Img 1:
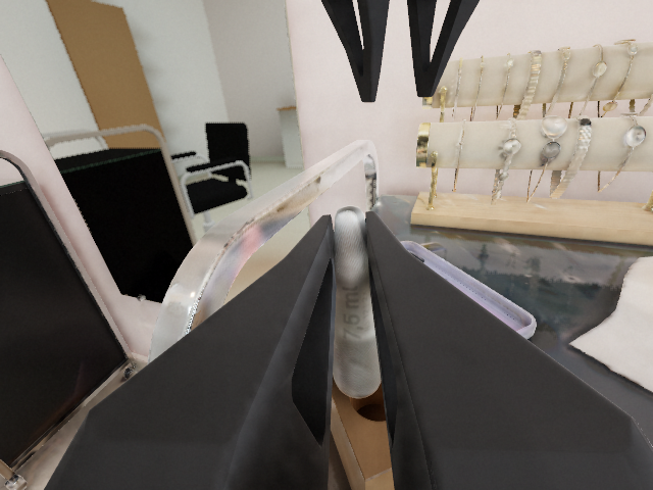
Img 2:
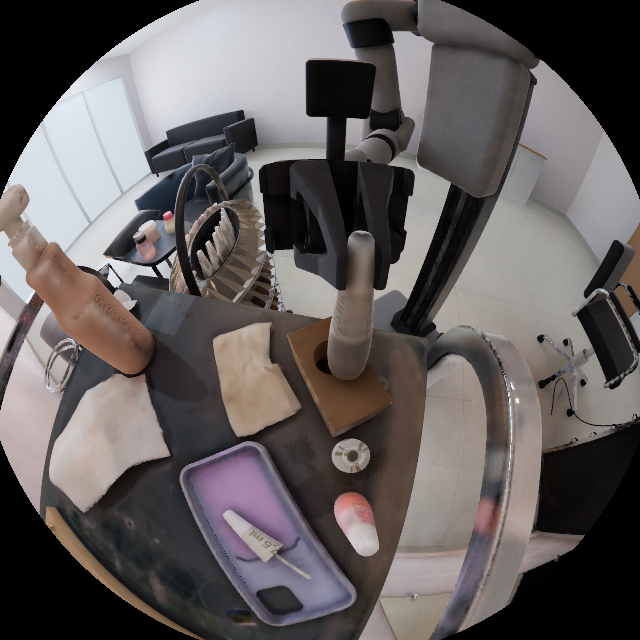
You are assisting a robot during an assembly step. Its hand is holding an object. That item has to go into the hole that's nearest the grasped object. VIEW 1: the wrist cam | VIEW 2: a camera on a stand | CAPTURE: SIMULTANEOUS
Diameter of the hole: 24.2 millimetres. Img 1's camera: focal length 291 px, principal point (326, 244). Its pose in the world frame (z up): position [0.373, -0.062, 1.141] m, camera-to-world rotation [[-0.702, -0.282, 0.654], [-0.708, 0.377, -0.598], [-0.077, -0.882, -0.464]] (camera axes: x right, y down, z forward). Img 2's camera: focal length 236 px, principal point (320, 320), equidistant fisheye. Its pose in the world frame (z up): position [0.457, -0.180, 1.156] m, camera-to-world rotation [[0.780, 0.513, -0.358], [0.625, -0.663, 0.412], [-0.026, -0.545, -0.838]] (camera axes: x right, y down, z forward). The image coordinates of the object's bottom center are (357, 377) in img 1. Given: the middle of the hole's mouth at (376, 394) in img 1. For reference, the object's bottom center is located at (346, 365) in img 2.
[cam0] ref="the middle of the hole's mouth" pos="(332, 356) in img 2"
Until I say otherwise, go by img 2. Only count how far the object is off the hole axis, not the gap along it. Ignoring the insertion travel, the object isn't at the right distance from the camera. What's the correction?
Move it farther from the camera.
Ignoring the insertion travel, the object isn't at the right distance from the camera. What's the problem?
It's too close to the camera.
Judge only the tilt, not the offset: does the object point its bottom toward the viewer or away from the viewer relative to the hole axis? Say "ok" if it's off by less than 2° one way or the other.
toward
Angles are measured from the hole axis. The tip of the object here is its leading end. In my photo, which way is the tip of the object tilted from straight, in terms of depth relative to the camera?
Toward the camera
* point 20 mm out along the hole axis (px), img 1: (376, 363)
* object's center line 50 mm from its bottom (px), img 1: (353, 301)
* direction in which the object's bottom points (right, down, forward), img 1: [0.10, 0.82, 0.56]
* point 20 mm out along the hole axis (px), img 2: (333, 341)
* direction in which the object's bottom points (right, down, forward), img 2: [0.02, 0.64, 0.77]
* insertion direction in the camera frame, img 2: [0.03, 0.55, 0.84]
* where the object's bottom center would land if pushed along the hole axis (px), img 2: (346, 366)
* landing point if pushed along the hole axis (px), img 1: (358, 379)
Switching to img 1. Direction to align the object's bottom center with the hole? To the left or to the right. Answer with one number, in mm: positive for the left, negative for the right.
-8.1
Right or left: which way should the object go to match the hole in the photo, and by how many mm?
Right, 8.1 mm
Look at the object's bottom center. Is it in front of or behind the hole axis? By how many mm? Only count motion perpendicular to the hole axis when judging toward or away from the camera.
behind, 7.0 mm
